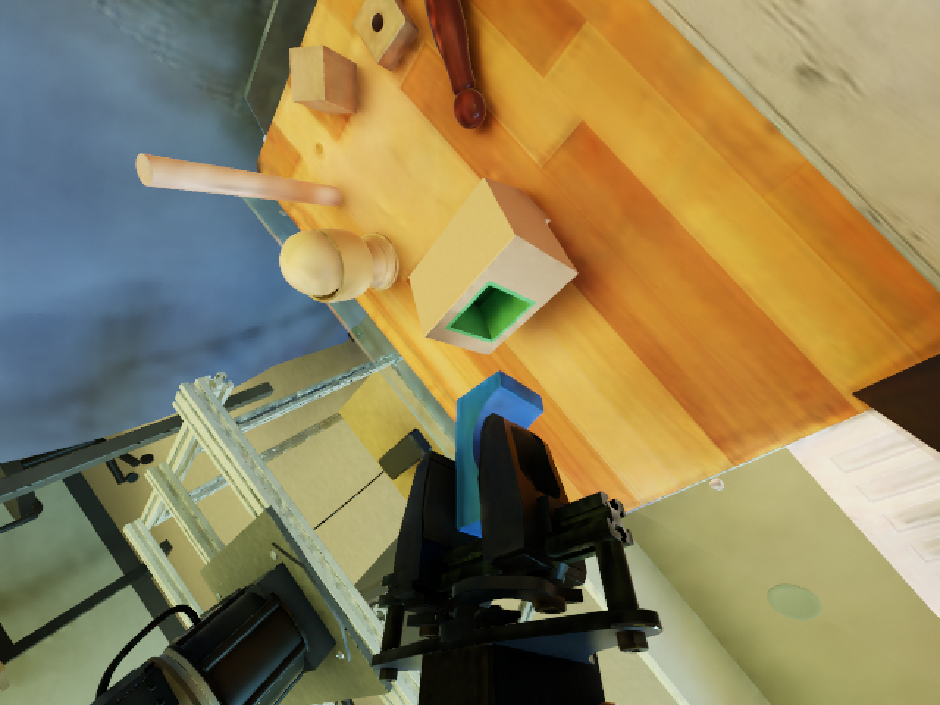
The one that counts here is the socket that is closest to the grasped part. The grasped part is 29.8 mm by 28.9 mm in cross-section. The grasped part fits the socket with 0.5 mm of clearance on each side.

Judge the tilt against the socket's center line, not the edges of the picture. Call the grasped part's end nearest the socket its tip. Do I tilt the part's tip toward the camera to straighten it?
Yes.

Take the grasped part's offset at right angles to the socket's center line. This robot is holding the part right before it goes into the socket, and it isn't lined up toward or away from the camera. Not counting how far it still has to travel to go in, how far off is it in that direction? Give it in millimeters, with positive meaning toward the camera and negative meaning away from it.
-14.7 mm

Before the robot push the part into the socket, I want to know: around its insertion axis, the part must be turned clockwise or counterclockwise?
Counterclockwise

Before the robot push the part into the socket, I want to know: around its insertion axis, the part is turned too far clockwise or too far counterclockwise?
Too far clockwise
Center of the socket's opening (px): x=490, y=315
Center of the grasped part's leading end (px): x=498, y=397
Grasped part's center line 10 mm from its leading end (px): x=500, y=414
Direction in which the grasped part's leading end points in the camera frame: [-0.01, -0.71, 0.70]
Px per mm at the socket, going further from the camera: 1.2
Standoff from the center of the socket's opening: 37.0 mm
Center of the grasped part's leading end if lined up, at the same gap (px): x=514, y=376
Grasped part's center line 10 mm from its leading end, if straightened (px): x=505, y=415
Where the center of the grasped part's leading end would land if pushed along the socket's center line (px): x=477, y=338
